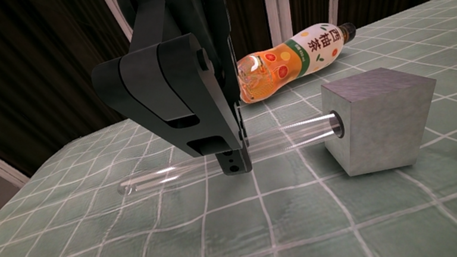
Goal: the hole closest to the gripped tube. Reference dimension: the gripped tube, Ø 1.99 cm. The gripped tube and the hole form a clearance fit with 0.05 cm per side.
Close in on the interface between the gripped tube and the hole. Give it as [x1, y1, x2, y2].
[200, 50, 350, 200]
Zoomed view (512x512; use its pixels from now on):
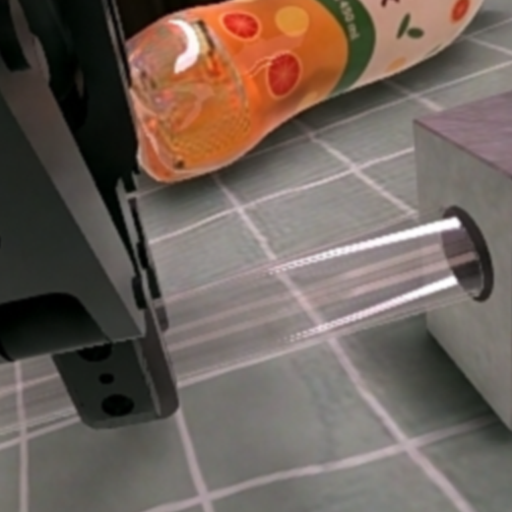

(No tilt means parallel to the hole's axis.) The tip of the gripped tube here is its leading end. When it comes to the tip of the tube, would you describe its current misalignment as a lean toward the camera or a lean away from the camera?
Toward

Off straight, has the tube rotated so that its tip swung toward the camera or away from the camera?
Toward the camera

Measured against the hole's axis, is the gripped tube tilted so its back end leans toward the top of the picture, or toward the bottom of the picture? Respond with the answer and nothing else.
Down

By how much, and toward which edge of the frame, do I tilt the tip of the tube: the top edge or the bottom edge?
4° toward the bottom edge

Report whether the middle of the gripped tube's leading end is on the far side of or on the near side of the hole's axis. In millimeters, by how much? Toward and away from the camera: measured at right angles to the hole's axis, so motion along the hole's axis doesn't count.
2.4 mm to the near side

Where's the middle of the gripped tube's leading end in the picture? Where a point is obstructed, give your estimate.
(458, 250)

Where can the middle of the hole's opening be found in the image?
(465, 253)

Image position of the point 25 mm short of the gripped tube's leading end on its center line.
(335, 288)

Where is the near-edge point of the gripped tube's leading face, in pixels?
(475, 245)

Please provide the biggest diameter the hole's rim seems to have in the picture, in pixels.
101

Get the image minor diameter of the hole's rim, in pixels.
43

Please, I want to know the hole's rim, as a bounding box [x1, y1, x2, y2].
[441, 205, 493, 301]

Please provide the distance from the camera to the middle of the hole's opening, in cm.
14.4 cm

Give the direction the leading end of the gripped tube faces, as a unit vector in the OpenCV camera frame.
[0.91, -0.32, -0.25]

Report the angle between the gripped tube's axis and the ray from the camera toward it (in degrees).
73

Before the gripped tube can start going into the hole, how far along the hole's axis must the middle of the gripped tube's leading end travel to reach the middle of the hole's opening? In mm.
2.0 mm

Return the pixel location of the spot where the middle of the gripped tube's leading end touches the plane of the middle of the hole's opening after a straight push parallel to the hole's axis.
(468, 247)

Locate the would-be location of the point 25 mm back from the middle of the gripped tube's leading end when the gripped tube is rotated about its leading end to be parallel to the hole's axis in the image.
(334, 280)

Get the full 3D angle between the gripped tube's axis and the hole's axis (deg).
6
